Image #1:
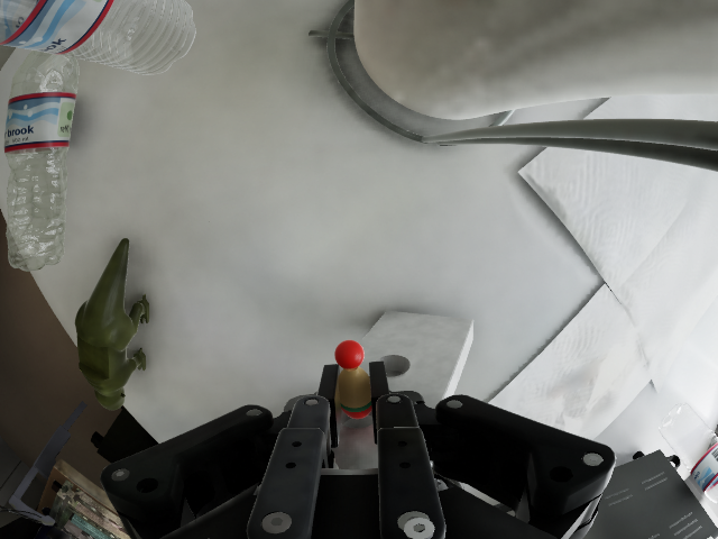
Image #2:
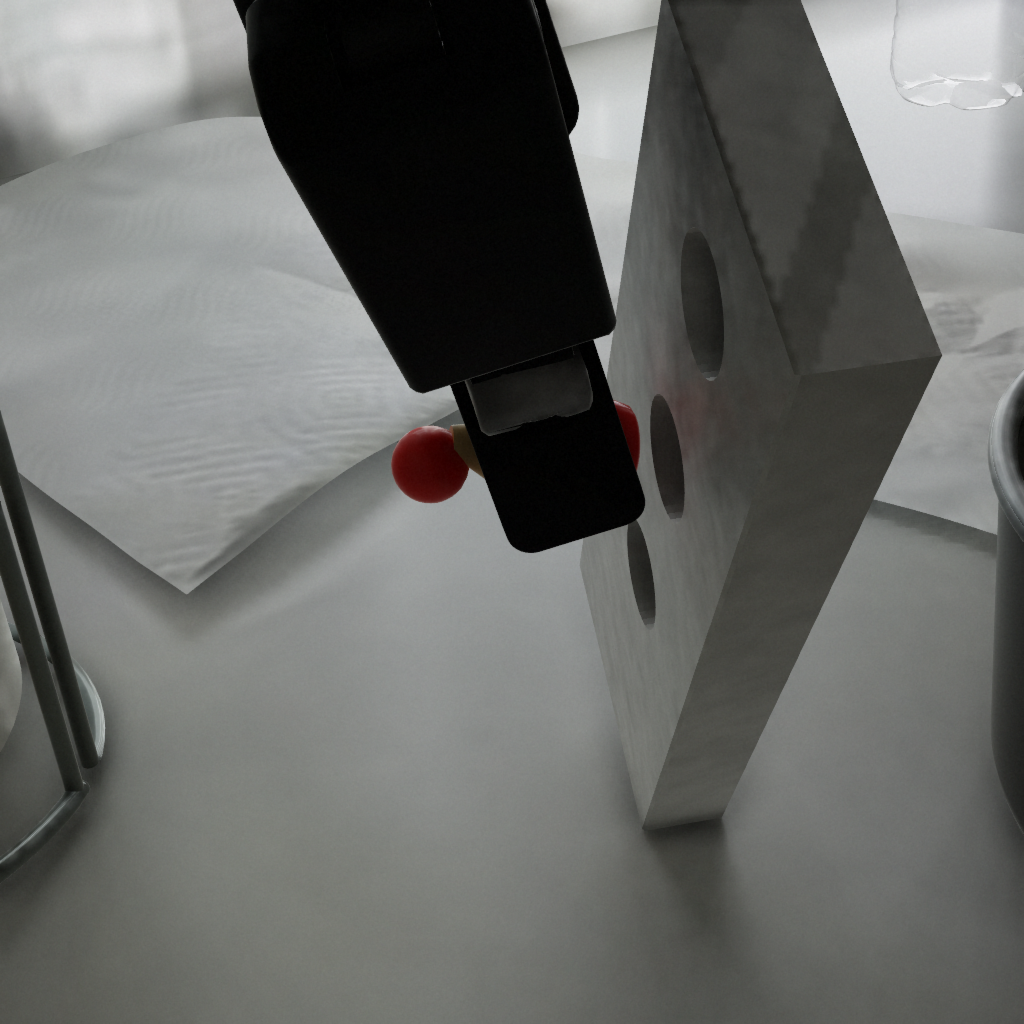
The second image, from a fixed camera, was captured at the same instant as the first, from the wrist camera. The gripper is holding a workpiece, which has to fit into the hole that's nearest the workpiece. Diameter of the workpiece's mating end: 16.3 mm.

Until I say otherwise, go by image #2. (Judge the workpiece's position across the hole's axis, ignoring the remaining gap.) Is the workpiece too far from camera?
No

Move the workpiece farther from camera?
Yes

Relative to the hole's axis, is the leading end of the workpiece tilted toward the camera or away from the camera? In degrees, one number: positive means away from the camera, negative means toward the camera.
4.1

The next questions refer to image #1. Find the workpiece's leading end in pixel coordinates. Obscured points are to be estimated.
(358, 409)

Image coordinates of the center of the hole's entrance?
(359, 412)

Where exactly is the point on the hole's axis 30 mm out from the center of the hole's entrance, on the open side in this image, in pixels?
(350, 363)

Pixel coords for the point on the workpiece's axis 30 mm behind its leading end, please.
(350, 363)

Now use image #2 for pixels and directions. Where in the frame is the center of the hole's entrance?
(666, 458)

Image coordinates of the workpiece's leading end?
(631, 444)

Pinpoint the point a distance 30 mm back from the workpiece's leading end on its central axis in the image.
(444, 445)

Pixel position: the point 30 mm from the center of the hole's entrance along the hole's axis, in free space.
(482, 486)

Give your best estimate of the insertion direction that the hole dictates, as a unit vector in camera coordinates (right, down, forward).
[0.98, -0.15, 0.11]

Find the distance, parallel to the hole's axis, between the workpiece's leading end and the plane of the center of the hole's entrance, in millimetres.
5.7 mm

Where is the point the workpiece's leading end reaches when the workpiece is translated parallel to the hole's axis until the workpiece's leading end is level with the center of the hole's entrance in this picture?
(666, 439)

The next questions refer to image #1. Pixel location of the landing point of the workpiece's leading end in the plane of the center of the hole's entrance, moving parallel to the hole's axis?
(359, 417)

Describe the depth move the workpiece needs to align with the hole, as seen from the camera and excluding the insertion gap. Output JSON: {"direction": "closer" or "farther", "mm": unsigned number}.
{"direction": "farther", "mm": 3.5}
